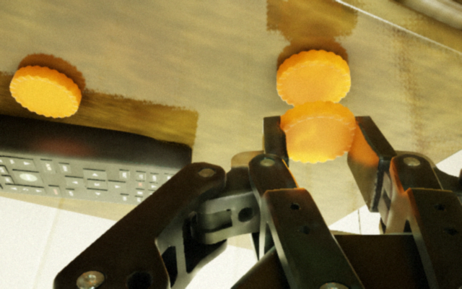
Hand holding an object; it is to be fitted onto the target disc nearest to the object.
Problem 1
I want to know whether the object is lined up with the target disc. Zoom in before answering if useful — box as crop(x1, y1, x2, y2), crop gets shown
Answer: crop(250, 30, 390, 170)
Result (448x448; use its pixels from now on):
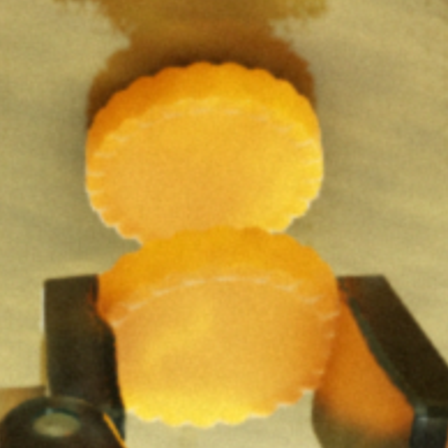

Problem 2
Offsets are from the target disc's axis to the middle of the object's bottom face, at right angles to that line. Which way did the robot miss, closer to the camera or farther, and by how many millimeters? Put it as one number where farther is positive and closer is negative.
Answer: -1.8 mm

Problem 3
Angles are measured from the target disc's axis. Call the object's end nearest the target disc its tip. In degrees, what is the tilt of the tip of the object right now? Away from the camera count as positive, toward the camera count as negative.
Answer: +4°

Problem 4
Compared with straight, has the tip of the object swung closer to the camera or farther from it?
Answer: farther
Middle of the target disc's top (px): (203, 182)
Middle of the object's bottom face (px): (208, 311)
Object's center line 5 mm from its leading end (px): (213, 342)
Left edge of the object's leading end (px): (82, 324)
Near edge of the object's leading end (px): (203, 224)
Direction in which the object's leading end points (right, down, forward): [0.01, -0.79, 0.61]
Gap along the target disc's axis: 22.7 mm
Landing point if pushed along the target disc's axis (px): (202, 174)
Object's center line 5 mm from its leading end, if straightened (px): (210, 344)
